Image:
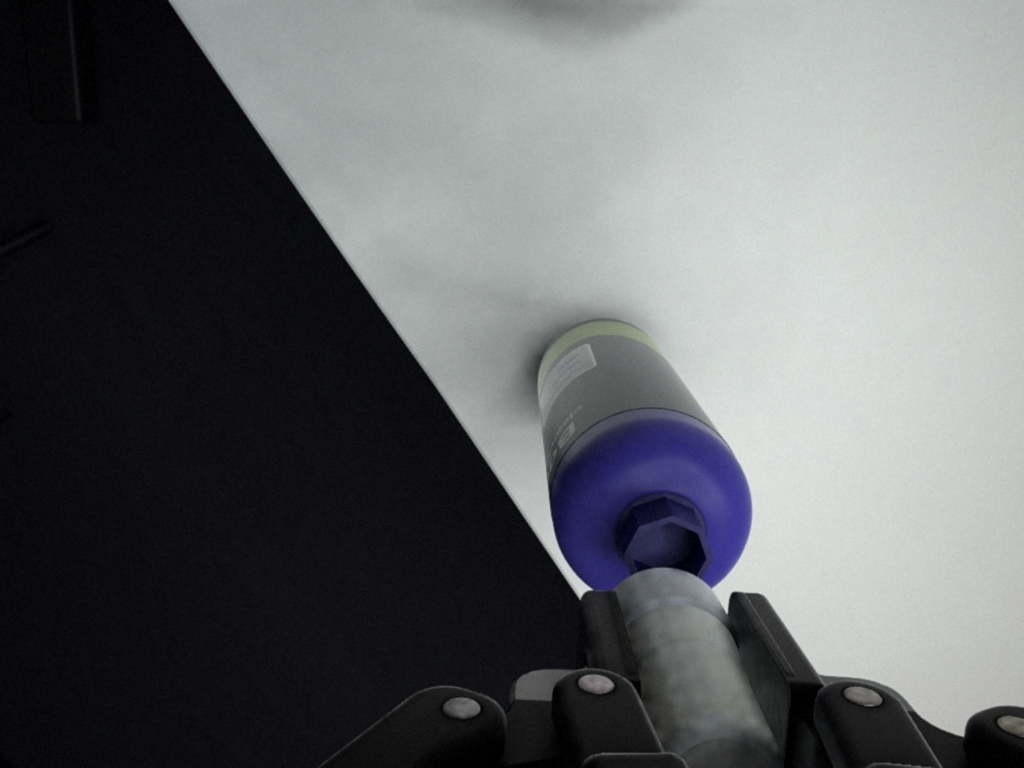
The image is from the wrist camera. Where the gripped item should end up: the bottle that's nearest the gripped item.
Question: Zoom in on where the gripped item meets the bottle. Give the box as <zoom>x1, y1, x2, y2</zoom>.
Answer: <zoom>470, 388, 850, 768</zoom>
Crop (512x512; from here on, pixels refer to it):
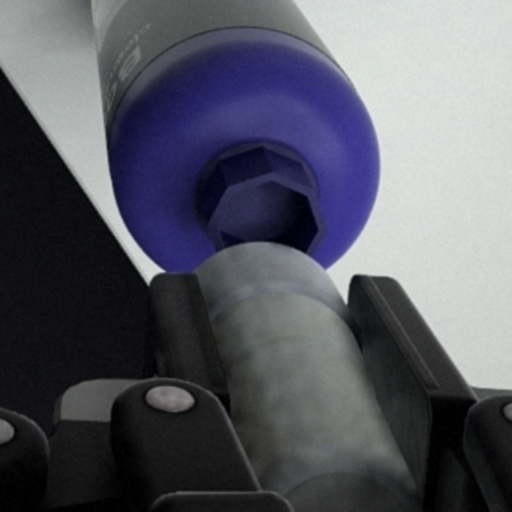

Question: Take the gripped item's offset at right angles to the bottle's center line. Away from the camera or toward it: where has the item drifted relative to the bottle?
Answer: Away from it

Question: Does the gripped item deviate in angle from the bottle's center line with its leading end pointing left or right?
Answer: left

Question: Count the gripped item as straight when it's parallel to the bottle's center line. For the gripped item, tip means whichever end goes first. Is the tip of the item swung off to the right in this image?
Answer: No.

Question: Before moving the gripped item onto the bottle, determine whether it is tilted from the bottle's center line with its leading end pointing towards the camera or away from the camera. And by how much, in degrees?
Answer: away, 5.6 degrees

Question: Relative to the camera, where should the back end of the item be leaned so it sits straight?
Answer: Away from the camera
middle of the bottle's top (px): (267, 227)
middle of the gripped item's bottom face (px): (257, 322)
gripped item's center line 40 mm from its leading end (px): (315, 477)
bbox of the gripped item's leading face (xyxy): [171, 240, 343, 401]
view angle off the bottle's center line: 28.0 degrees
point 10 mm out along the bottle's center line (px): (278, 256)
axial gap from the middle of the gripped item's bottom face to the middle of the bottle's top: 23.9 mm
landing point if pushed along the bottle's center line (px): (233, 245)
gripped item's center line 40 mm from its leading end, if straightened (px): (314, 509)
